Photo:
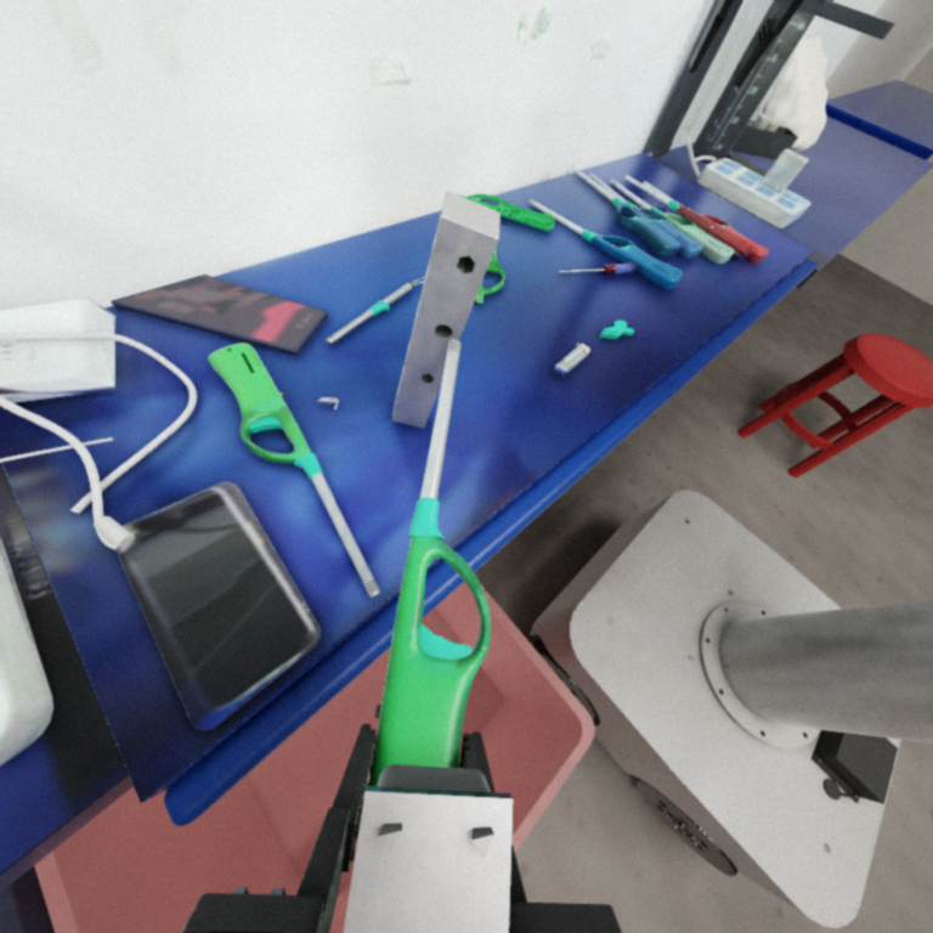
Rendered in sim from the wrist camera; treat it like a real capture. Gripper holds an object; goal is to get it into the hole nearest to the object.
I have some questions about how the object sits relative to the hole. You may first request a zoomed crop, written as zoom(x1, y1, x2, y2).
zoom(390, 290, 520, 420)
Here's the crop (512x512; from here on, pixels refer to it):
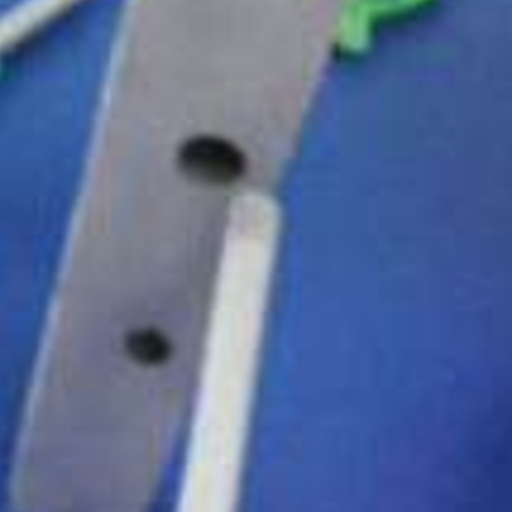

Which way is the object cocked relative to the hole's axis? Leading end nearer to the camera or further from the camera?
nearer

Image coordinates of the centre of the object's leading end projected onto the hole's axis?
[203, 216]

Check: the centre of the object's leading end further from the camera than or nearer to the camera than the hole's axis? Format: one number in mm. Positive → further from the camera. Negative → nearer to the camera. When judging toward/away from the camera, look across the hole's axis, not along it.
-4.1

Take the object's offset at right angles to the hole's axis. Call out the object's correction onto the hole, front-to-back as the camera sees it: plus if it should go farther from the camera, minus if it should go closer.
+4.1 mm

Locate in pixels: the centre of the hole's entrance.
[211, 161]

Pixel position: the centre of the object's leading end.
[256, 205]

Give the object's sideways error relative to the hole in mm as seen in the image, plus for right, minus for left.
+8.4 mm

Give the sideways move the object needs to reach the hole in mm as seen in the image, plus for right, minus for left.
-8.4 mm

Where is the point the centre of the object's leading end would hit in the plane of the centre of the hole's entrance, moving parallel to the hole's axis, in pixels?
[263, 150]

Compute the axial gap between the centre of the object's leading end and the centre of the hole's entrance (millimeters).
13.4 mm

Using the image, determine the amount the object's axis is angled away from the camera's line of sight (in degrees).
46°

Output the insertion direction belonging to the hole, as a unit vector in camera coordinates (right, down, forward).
[0.07, -0.87, 0.50]

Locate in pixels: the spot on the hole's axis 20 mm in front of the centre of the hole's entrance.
[199, 244]

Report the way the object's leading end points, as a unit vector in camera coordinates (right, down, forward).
[0.09, -0.91, 0.42]
